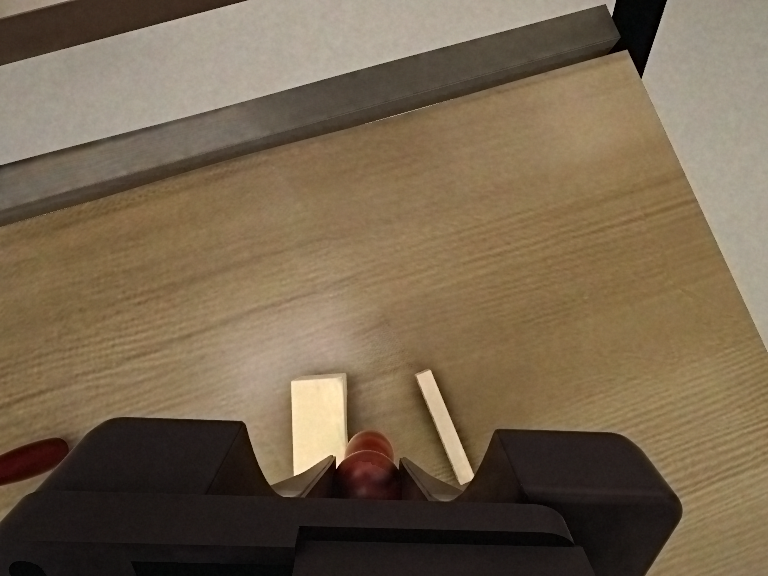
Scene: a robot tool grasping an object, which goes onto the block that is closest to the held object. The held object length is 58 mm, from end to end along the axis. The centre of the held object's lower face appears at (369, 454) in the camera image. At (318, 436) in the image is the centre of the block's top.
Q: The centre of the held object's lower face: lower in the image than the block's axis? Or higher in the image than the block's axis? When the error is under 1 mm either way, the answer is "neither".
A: lower
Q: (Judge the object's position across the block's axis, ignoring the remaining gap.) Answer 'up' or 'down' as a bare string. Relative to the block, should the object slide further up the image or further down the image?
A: up
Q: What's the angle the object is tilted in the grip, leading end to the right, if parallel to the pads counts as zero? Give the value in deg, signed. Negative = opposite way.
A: 1
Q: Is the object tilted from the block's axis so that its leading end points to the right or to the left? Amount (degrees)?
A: 1° right
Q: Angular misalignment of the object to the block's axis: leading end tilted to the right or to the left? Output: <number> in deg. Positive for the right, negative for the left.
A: 1
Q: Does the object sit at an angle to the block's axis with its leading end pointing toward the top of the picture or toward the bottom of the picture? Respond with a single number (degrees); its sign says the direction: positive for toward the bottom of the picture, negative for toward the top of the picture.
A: 1
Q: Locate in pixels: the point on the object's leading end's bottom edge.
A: (369, 480)
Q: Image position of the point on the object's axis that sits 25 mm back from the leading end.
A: (368, 470)
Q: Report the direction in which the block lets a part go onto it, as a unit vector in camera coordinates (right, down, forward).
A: [-0.03, 0.14, 0.99]
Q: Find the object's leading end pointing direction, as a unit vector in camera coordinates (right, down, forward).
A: [-0.02, 0.16, 0.99]
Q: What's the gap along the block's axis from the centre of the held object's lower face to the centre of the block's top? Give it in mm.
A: 15.6 mm
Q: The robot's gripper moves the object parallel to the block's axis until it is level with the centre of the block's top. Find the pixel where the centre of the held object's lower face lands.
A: (369, 445)
